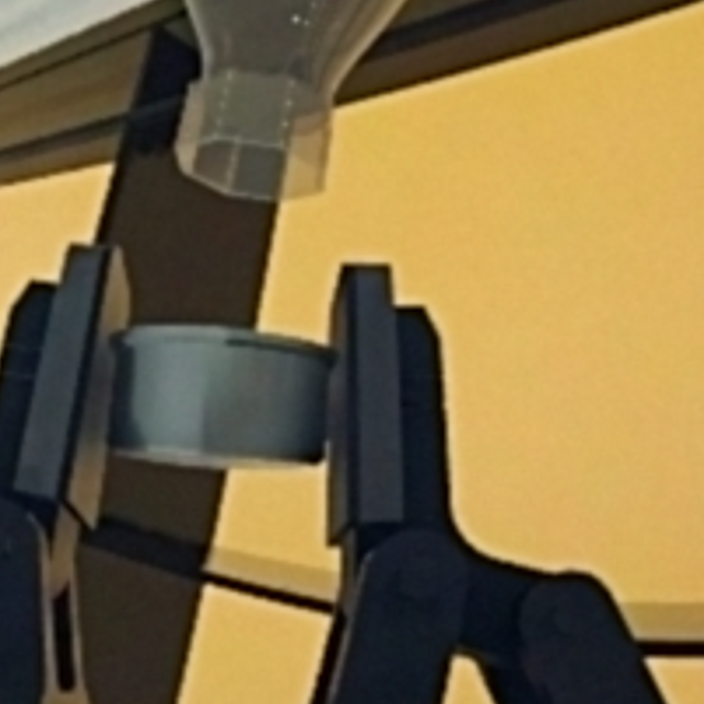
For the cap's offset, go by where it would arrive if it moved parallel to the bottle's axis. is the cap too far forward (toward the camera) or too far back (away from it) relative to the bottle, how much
too far forward, 8.3 mm
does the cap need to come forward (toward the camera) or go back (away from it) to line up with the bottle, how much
back, 8.3 mm
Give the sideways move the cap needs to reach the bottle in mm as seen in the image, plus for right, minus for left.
-1.3 mm
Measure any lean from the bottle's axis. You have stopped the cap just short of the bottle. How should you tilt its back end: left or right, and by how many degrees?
Left, 7°
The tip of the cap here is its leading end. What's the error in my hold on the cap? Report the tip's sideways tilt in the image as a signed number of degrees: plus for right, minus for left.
-7°
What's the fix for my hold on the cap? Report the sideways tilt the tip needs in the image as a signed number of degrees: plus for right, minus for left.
7°
